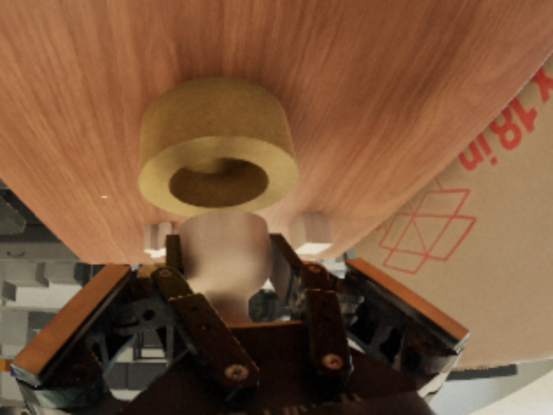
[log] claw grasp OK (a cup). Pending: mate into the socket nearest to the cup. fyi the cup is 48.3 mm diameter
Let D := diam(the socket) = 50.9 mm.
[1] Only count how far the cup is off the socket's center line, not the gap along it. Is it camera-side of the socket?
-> No.

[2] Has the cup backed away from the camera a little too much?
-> Yes
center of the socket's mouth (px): x=218, y=186
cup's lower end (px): x=223, y=228
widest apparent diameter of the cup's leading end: 89 px
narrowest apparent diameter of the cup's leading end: 34 px
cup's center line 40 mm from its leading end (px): x=227, y=306
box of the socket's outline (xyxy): [168, 157, 268, 207]
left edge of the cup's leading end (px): x=178, y=231
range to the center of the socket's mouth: 16.9 cm
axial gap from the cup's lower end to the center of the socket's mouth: 18 mm
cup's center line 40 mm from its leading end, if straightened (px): x=227, y=306
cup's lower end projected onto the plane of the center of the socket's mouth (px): x=220, y=197
